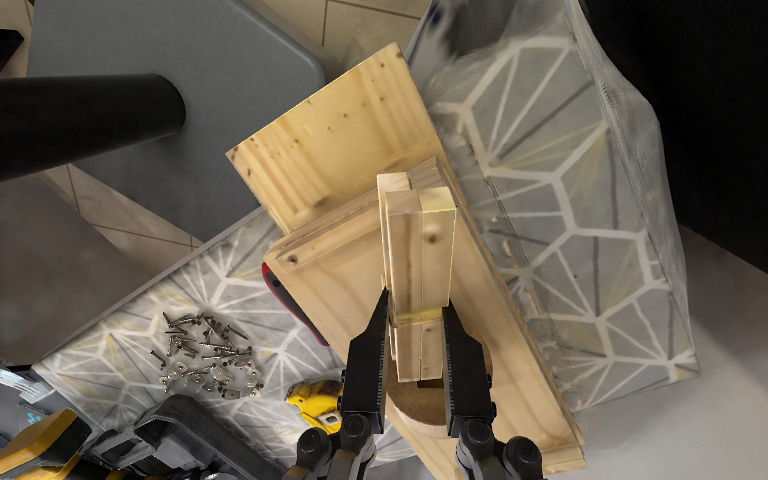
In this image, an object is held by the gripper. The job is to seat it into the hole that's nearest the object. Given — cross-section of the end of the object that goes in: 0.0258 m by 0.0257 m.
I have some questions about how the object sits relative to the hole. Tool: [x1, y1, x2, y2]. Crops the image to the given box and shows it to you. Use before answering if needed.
[340, 220, 550, 430]
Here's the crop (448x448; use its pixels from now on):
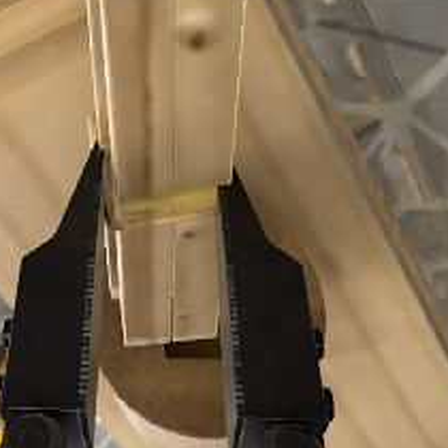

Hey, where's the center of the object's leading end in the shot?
[159, 296]

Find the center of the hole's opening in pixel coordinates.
[202, 305]

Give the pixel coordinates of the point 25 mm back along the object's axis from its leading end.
[159, 243]

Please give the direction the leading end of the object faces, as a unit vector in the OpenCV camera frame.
[0.06, 0.75, 0.66]

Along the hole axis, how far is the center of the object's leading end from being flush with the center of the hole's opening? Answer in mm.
7.6 mm

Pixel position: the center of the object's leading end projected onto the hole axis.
[201, 296]

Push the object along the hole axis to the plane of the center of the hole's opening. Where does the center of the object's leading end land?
[162, 306]

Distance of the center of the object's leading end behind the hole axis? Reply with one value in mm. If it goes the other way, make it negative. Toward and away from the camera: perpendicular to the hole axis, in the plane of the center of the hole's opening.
1.7

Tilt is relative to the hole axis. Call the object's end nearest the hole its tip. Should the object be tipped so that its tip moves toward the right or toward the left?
Its tip should move toward the right.

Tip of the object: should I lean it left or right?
Right.

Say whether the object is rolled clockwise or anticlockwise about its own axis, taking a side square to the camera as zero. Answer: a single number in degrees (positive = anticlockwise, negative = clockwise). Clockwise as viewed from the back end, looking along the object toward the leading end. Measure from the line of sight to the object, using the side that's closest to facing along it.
8

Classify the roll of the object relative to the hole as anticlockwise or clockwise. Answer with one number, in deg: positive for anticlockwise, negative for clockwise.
8

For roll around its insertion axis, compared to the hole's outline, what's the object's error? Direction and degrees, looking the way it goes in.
Counterclockwise 8°

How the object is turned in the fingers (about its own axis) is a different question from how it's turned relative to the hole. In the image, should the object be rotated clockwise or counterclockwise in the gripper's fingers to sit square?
clockwise

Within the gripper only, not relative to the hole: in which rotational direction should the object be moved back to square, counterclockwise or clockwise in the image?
Clockwise

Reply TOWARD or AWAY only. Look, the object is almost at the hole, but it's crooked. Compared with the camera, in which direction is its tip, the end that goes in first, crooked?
TOWARD

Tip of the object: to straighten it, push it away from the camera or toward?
Away
